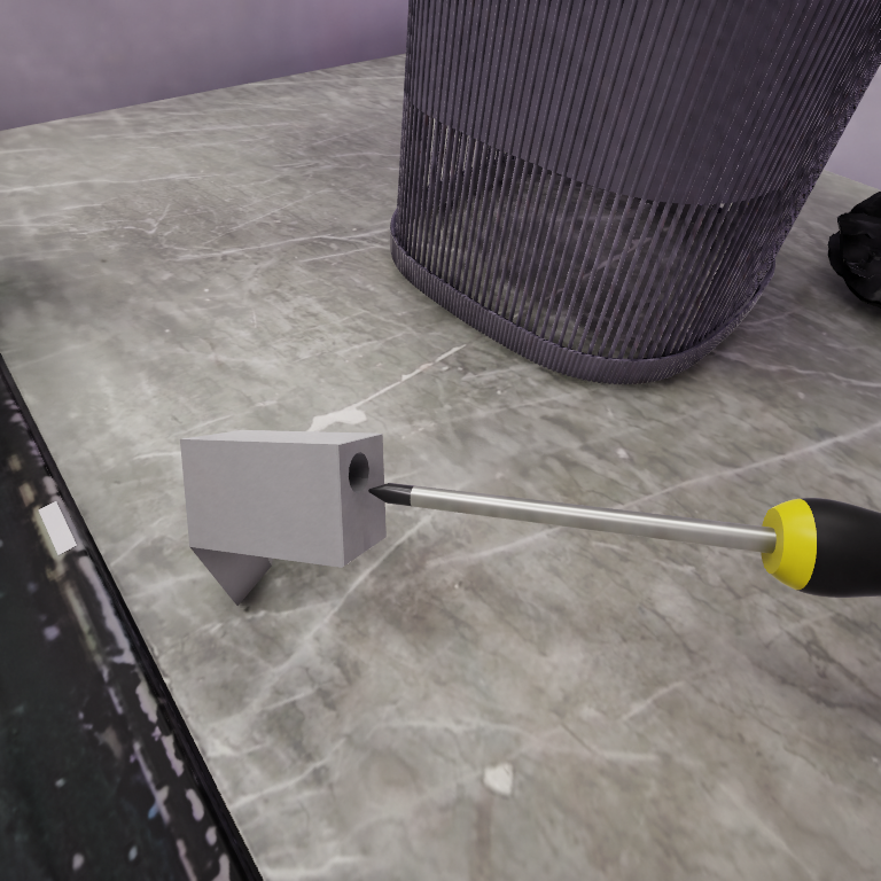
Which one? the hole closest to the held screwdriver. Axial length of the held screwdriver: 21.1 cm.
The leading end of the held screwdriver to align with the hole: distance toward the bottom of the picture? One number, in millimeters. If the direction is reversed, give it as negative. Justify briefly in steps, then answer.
Leading end at [369, 490], hole at [359, 472]
Gap along the axis ≈ 3.3 mm
Pushed straight in, it lands at [359, 489]
Its miss has a component of 17.2 px toward the bottom of the picture
Scale that way ≈ 3.42 px/mm
Offset = 17.2 / 3.42 = 5.0 mm
Answer: -5.0

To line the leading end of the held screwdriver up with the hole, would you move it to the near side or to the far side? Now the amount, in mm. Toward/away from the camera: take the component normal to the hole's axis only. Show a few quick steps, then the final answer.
Leading end at [369, 490], hole at [359, 472]
Gap along the axis ≈ 3.3 mm
Pushed straight in, it lands at [359, 489]
Its miss has a component of 1.6 px to the far side
Scale that way ≈ 1.71 px/mm
Offset = 1.6 / 1.71 = 0.9 mm
Answer: near side, 0.9 mm

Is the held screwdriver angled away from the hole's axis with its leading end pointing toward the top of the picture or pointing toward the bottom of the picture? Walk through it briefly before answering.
Leading end at [369, 490]
50 mm back along its center line: [543, 511]
If it were straight, that would be at [542, 502]
The difference has a component of 8.9 px toward the bottom of the picture
At about 3.9 px/mm, that's 8.9 / 3.9 = 2.3 mm
Its tail end leans asin(2.3 / 50) = 3° that way, so its leading end points toward the top of the picture
Answer: up

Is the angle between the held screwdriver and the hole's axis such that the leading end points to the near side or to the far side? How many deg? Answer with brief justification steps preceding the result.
Leading end at [369, 490]
50 mm back along its center line: [543, 511]
If it were straight, that would be at [542, 502]
The difference has a component of 1.7 px to the far side
At about 0.58 px/mm, that's 1.7 / 0.58 = 2.9 mm
Its tail end leans asin(2.9 / 50) = 3° that way, so its leading end points to the near side
Answer: near side, 3°
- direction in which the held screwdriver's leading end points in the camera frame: [-0.95, -0.08, 0.30]
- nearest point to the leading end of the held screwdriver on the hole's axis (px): [369, 473]
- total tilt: 4°
